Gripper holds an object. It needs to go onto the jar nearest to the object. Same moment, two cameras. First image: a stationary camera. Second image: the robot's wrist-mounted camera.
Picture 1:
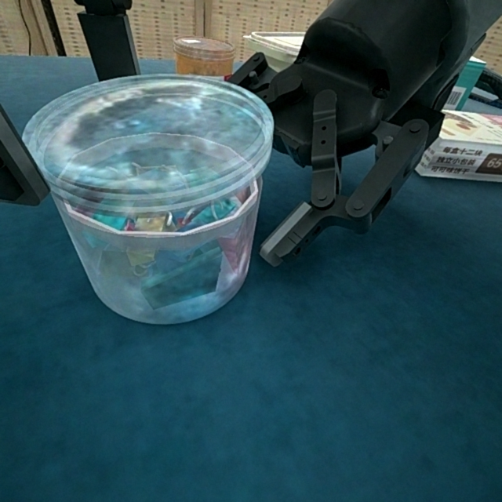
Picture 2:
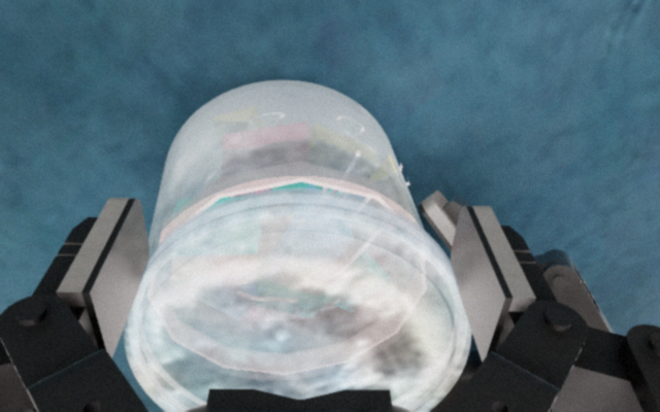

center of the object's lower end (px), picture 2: (300, 325)
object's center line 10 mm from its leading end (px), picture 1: (157, 121)
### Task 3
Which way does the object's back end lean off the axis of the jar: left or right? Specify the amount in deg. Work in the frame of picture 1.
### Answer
left, 6 degrees
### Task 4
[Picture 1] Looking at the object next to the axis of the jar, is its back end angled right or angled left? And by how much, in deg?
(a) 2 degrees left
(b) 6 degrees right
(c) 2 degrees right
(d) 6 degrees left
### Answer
d
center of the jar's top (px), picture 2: (291, 292)
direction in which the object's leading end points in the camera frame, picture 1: [-0.03, 0.65, 0.76]
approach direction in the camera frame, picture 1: [-0.12, 0.70, 0.70]
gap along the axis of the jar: 14 mm
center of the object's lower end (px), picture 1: (162, 142)
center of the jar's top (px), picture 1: (165, 173)
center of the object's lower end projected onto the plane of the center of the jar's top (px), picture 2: (297, 290)
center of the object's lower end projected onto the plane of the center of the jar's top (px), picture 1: (165, 171)
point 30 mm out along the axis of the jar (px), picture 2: (298, 369)
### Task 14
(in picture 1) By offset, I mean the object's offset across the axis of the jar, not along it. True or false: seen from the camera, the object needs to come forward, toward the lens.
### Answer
True
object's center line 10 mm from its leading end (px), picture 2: (299, 349)
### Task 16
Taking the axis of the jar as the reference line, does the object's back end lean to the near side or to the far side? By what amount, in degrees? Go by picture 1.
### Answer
near side, 3 degrees
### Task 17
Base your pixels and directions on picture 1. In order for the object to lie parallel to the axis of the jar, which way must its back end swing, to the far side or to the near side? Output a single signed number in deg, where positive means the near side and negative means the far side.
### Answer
-3
